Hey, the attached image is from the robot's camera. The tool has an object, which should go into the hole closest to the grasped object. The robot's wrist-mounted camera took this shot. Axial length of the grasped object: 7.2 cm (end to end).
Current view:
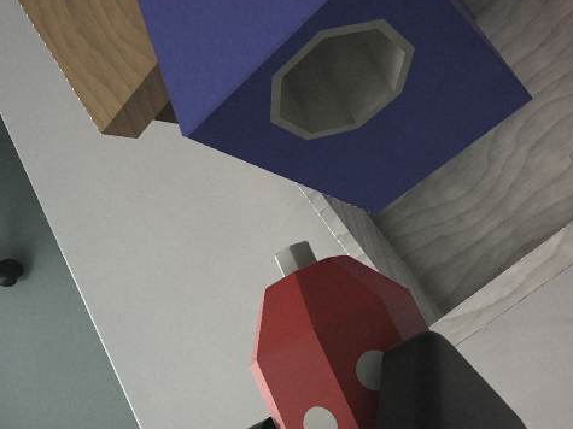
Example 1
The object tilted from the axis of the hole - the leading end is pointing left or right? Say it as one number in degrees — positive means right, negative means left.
-1
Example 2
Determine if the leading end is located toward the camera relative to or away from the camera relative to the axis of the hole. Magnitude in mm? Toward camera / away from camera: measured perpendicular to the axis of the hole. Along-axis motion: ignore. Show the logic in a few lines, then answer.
Leading end at [291, 249], hole at [341, 85]
Gap along the axis ≈ 30.4 mm
Pushed straight in, it lands at [229, 94]
Its miss has a component of 40.8 px toward the camera
Scale that way ≈ 3.94 px/mm
Offset = 40.8 / 3.94 = 10.4 mm
So: Toward, 10.4 mm
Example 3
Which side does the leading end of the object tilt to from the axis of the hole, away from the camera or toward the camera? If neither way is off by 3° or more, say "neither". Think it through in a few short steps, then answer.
If it were straight, the object would be seen about 63° from end-on
It's seen about 78° from end-on
Its tail end leans 78 - 63 = 15° away from the camera, so its leading end points toward the camera
So: Toward
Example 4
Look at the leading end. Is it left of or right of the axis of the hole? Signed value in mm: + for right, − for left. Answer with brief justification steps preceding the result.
Leading end at [291, 249], hole at [341, 85]
Gap along the axis ≈ 30.4 mm
Pushed straight in, it lands at [229, 94]
Its miss has a component of 106.0 px left
Scale that way ≈ 5.9 px/mm
Offset = 106.0 / 5.9 = 18.0 mm
So: -18.0
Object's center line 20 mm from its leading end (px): [354, 385]
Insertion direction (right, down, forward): [-0.35, -0.80, 0.49]
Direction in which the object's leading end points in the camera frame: [-0.42, -0.88, 0.24]
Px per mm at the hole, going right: 5.7
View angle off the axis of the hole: 51°
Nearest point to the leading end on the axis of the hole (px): [417, 224]
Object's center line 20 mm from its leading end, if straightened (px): [346, 384]
